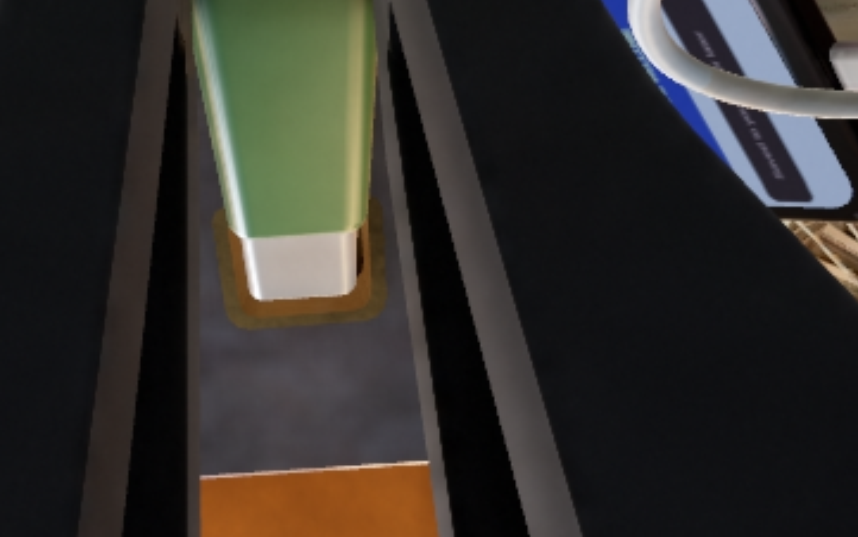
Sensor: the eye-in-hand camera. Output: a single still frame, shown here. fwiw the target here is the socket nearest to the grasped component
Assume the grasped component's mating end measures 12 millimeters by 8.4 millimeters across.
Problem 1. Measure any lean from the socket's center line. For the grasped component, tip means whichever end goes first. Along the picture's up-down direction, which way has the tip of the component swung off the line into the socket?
Downward
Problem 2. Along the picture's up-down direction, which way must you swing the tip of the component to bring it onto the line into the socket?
Upward
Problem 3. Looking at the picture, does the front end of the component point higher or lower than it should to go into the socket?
lower
